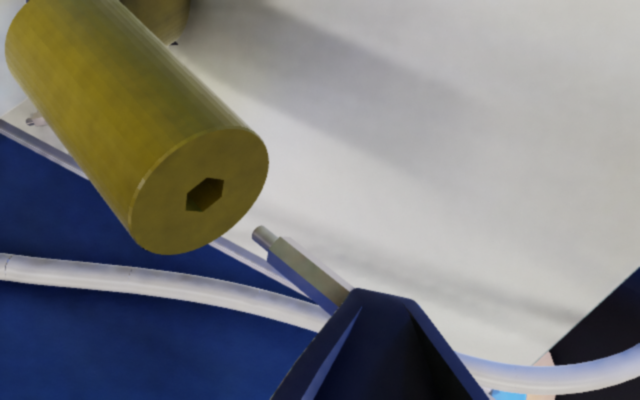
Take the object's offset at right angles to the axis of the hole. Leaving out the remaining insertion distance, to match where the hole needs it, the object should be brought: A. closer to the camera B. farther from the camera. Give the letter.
B

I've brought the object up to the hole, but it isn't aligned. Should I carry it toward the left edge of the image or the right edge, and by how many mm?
The left edge, 2 mm

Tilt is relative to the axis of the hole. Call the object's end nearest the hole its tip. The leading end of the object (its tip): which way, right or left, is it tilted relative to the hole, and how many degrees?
Left, 7°
